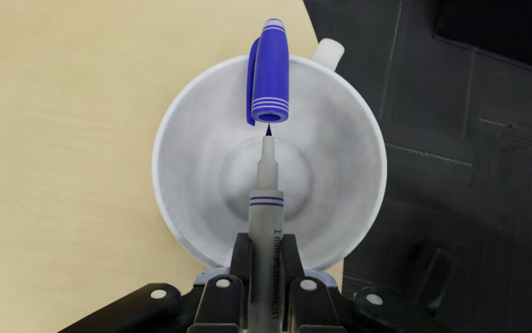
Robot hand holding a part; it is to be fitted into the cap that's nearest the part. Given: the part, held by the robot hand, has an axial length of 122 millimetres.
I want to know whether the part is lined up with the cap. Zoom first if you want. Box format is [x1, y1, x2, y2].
[230, 100, 330, 200]
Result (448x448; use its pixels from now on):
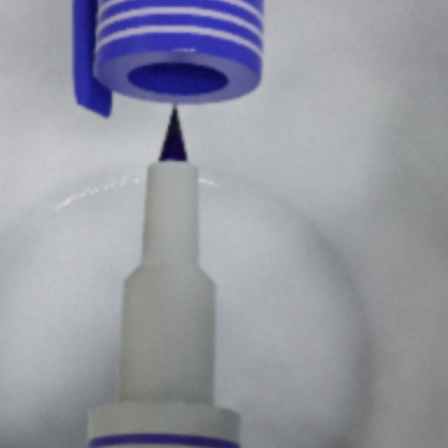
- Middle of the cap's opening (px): x=177, y=79
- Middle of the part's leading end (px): x=175, y=101
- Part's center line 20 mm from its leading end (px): x=170, y=276
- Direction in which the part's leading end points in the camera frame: [0.03, -0.97, 0.25]
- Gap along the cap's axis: 2 mm
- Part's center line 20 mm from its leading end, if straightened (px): x=166, y=279
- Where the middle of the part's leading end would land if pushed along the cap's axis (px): x=175, y=88
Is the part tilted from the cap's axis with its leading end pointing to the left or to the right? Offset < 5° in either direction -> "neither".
neither
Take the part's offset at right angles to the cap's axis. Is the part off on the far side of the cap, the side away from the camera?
Yes
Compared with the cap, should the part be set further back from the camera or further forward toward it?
Further forward
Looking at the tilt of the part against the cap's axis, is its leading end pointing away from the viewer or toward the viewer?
Away
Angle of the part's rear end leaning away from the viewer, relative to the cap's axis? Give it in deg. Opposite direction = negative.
-5.3
